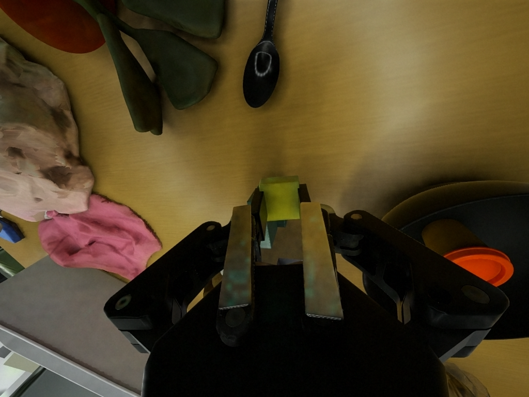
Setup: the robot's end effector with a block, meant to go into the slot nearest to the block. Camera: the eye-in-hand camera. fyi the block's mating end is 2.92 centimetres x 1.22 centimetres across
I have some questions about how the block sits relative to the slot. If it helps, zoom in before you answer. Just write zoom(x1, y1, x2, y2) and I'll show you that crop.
zoom(170, 150, 340, 320)
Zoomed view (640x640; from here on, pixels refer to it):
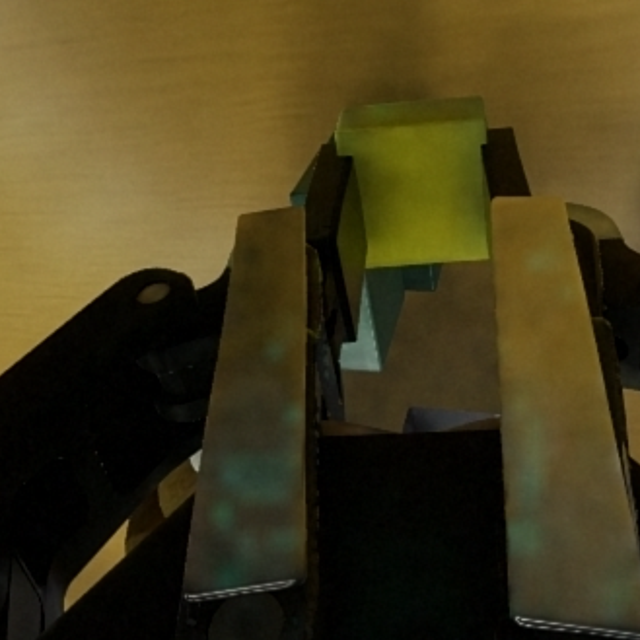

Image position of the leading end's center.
(425, 250)

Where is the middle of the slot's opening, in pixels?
(464, 434)

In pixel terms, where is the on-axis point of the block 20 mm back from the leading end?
(415, 169)

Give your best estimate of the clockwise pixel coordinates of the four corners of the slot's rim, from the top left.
(409, 405), (531, 417), (526, 467), (396, 451)

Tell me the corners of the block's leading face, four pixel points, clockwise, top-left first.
(362, 239), (490, 231), (494, 262), (357, 271)

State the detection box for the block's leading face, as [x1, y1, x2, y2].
[357, 231, 494, 271]

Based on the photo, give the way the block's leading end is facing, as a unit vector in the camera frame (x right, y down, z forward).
[0.14, 0.87, 0.48]

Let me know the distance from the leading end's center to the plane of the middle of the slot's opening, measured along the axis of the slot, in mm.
60.7

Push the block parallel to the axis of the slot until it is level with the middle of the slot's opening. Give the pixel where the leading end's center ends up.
(452, 444)

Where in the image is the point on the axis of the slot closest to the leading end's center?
(439, 241)

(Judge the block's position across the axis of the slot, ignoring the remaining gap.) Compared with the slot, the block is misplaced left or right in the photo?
Left

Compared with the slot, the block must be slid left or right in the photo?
Right

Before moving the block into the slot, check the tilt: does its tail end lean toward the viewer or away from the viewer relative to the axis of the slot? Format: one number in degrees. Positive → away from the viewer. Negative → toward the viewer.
0.6

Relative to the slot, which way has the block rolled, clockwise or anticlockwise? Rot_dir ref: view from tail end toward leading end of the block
anticlockwise

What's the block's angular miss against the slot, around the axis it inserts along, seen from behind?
10.9 degrees counterclockwise

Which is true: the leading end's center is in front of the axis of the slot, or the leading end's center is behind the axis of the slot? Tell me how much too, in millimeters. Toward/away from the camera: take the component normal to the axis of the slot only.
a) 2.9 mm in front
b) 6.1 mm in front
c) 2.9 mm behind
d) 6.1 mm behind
a

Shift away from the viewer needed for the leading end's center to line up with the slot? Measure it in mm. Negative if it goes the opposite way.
2.9

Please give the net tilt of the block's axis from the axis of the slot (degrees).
1.2
